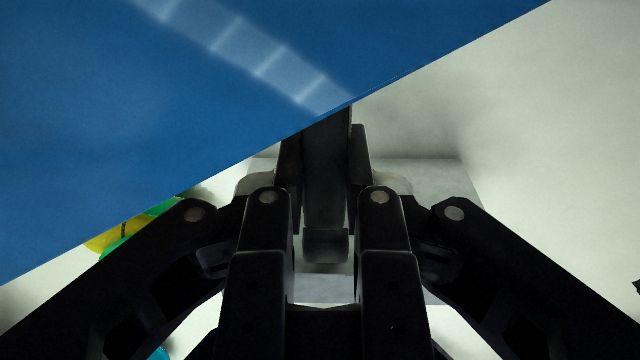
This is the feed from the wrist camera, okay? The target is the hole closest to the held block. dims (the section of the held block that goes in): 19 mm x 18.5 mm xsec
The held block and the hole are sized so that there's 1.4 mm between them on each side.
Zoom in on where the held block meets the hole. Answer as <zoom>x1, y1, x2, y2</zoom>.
<zoom>150, 20, 430, 300</zoom>
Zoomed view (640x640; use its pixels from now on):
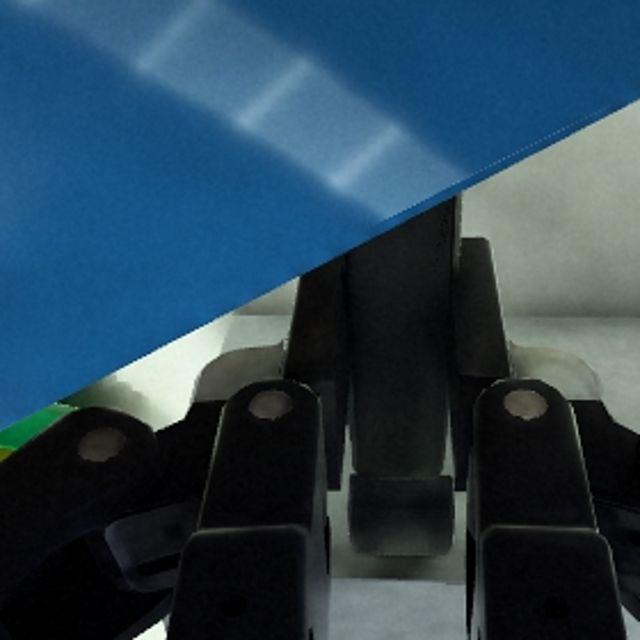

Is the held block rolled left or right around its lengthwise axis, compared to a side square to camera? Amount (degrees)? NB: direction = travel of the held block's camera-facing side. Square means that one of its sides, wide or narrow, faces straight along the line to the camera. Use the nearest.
0 deg

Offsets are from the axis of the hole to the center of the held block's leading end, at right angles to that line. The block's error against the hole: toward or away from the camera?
Away

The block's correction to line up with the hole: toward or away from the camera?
Toward

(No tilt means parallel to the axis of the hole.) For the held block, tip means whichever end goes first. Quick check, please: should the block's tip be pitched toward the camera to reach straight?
Yes
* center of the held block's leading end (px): (396, 442)
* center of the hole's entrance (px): (400, 512)
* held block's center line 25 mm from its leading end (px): (396, 356)
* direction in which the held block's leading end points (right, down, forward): [0.01, 0.66, 0.75]
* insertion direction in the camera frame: [0.01, 0.79, 0.62]
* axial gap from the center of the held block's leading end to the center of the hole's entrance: 14 mm
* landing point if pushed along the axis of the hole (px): (397, 490)
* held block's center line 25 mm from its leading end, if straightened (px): (395, 338)
